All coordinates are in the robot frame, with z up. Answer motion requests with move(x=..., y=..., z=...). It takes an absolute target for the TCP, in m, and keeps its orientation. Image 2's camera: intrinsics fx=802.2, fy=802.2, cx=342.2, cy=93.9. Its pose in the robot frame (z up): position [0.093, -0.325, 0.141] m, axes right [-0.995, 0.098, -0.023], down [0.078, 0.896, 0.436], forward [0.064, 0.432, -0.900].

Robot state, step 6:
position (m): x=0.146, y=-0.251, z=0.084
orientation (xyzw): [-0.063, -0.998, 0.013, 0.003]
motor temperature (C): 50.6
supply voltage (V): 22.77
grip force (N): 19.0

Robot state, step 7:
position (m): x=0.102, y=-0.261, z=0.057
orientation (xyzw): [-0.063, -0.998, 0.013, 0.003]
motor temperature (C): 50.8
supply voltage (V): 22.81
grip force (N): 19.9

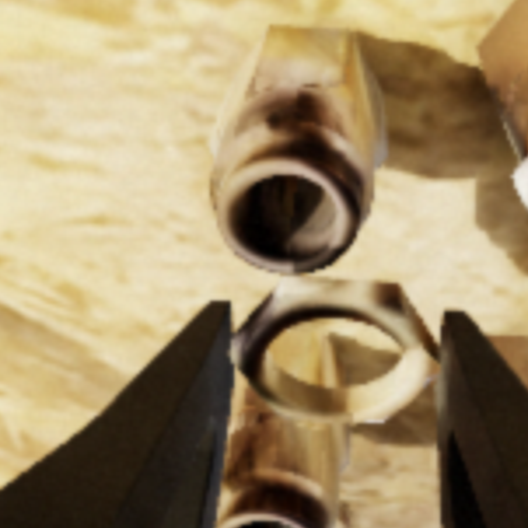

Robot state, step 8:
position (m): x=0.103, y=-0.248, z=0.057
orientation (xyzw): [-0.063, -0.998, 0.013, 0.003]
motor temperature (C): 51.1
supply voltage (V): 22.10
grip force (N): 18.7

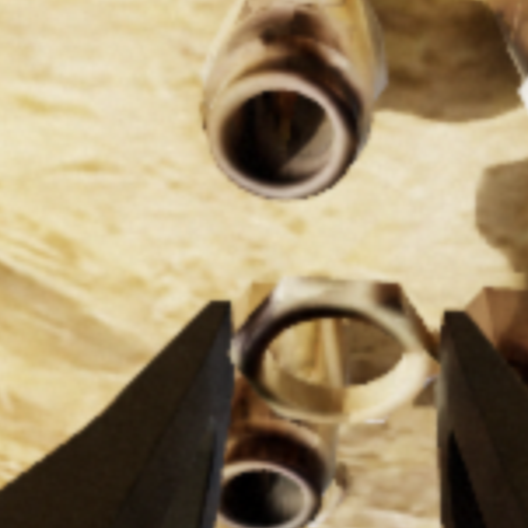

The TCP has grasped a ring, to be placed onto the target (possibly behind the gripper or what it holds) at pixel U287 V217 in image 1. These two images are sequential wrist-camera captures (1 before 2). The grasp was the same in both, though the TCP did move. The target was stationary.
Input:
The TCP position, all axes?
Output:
x=0.103, y=-0.248, z=0.057

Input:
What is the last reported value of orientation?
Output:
[-0.063, -0.998, 0.013, 0.003]

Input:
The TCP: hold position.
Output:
move(x=0.103, y=-0.248, z=0.057)
